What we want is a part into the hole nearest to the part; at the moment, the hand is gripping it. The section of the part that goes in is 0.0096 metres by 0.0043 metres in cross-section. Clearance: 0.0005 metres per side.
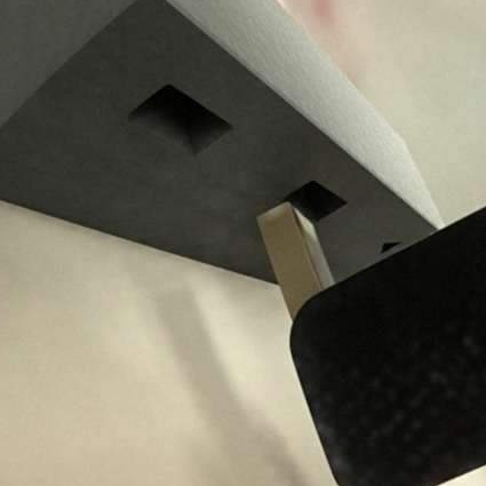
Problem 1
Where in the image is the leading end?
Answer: [285, 218]

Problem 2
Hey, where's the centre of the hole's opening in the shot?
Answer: [314, 202]

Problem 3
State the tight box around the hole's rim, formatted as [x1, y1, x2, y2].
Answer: [277, 179, 348, 222]

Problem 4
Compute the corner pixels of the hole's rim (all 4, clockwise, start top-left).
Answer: [277, 201], [313, 179], [348, 202], [316, 222]

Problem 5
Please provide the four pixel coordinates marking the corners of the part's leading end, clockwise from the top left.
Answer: [254, 213], [288, 196], [312, 223], [282, 237]

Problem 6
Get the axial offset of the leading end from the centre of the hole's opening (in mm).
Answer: 3 mm

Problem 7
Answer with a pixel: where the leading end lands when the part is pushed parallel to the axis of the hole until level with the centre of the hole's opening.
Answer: [277, 198]

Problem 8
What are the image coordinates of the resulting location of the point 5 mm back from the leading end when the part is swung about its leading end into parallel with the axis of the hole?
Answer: [298, 254]

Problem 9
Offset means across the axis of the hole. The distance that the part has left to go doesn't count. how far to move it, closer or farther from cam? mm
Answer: farther, 5 mm

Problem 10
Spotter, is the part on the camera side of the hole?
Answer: Yes

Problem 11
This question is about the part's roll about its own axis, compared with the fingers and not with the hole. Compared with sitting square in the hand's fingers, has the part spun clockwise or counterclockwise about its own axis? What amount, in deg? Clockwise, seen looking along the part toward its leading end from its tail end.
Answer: clockwise, 12°

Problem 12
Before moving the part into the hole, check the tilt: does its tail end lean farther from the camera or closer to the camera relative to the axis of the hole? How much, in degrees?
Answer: farther, 1°

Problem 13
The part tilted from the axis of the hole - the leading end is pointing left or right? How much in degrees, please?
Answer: right, 1°

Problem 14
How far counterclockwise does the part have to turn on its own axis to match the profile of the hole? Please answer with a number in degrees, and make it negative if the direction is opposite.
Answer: +11

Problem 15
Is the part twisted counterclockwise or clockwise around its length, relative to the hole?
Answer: clockwise

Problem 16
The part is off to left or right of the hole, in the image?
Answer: Left

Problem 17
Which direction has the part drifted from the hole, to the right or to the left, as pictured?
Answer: It has drifted to the left.

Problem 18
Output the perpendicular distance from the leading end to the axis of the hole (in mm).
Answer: 6 mm
